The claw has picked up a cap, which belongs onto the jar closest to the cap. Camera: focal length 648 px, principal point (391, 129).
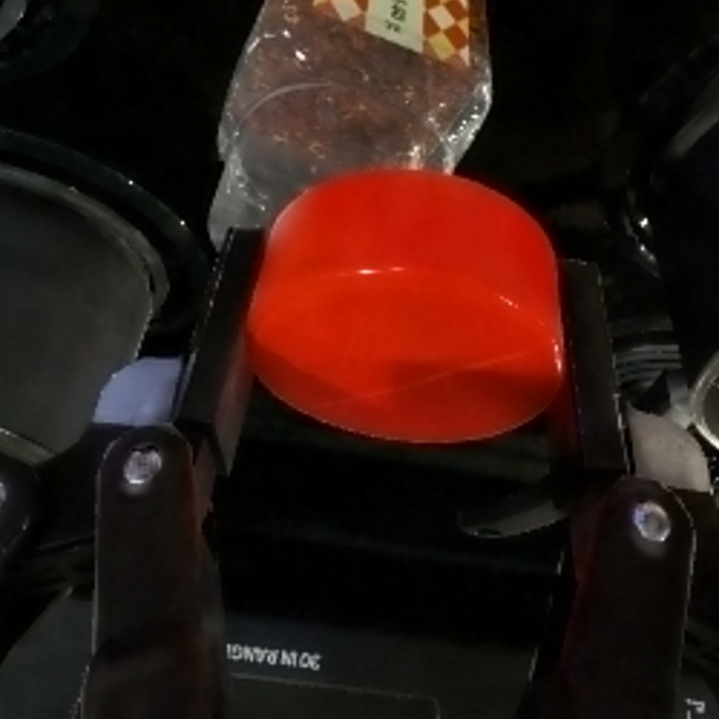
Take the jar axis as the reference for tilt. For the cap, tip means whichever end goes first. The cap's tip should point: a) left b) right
a
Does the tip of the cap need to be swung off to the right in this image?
No.
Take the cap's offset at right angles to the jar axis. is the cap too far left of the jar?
no
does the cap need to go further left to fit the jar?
yes
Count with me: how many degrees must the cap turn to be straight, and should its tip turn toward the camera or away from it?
4 degrees, toward the camera.
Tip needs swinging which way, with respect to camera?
Toward the camera.
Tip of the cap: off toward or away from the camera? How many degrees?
Away, 4°
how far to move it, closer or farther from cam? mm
farther, 5.6 mm
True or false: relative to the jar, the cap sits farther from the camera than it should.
False
